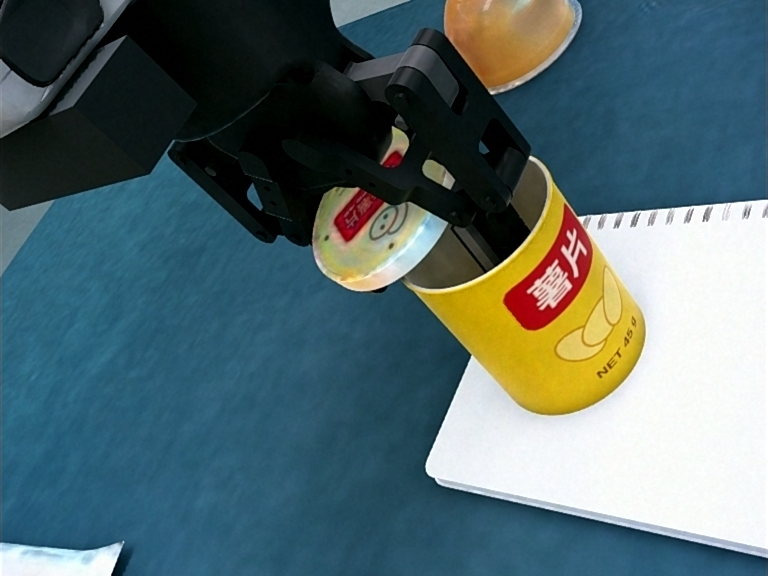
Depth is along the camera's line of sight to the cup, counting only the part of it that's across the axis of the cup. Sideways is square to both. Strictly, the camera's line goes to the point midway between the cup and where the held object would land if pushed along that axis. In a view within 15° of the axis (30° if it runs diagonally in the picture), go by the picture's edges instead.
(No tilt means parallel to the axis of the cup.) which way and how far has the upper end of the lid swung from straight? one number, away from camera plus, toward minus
-4°

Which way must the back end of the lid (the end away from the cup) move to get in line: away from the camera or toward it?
Away from the camera

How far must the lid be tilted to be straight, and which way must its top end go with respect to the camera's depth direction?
4 degrees, top end away from the camera

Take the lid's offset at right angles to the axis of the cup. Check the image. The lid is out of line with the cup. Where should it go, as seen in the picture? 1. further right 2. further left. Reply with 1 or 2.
1

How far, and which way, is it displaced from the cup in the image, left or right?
19.5 mm left

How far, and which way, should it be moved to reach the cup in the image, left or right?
19.5 mm right

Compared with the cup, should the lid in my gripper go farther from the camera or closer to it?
It should go closer to the camera.

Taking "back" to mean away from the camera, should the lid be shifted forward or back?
forward

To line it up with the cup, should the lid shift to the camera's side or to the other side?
the camera's side

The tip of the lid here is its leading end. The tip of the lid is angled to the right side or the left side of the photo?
It is angled to the right side.

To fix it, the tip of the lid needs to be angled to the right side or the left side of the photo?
It needs to be angled to the left side.
